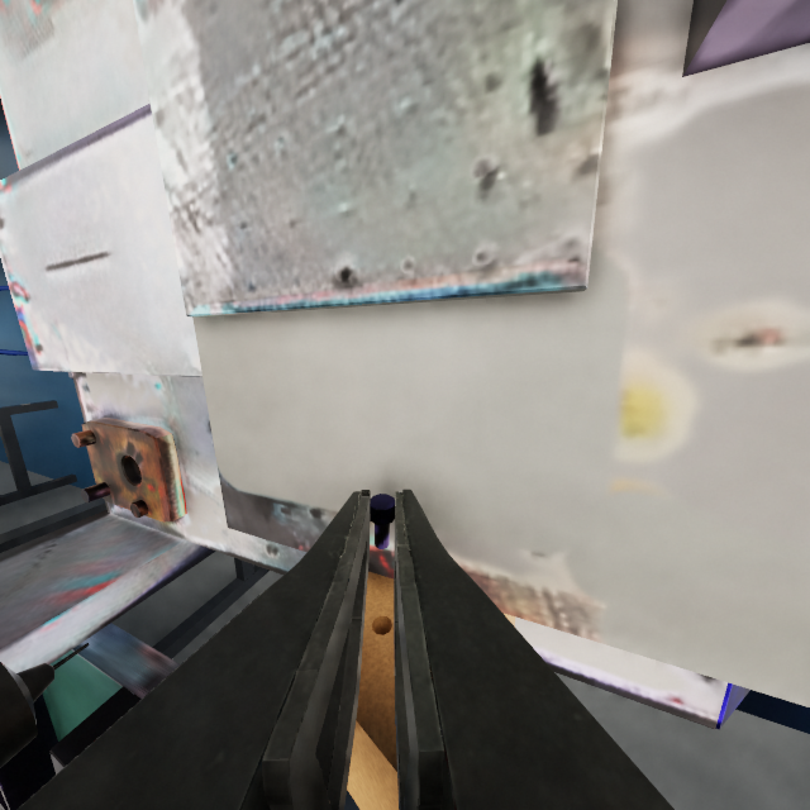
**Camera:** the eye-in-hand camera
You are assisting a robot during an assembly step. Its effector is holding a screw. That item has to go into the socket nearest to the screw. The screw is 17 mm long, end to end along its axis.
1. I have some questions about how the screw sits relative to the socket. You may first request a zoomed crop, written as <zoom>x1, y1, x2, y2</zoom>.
<zoom>330, 490, 520, 680</zoom>
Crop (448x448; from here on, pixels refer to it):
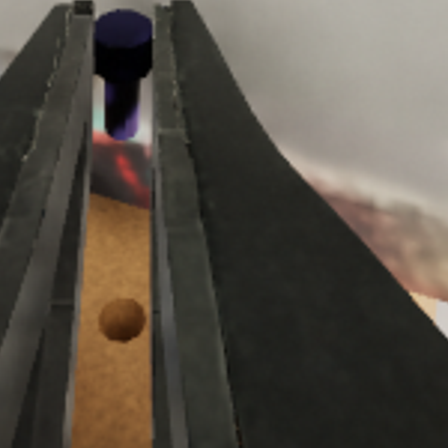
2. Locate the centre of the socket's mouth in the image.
[122, 319]
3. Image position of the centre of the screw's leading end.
[122, 130]
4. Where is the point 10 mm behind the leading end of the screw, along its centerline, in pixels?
[122, 70]
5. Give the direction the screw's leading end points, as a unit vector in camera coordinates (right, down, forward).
[-0.03, 0.95, 0.30]
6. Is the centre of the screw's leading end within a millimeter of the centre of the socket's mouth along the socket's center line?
No
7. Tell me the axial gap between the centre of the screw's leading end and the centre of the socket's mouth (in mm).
28
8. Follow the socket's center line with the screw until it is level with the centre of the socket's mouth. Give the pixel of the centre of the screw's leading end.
[122, 295]
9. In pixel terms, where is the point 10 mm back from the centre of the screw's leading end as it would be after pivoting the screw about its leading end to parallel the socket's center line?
[121, 66]
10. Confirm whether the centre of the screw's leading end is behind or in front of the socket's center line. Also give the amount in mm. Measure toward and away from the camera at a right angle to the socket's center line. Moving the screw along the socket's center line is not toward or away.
4 mm behind
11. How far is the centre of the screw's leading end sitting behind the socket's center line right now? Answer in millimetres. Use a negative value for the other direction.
4
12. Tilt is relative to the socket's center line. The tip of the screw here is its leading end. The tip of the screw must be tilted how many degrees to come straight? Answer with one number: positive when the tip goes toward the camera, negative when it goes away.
+4.7°
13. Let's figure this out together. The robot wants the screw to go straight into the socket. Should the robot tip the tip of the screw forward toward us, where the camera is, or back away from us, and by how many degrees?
Forward toward us, 4.7 degrees.
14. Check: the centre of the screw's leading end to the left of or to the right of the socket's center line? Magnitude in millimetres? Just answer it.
0 mm
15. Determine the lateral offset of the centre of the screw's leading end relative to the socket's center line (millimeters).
4
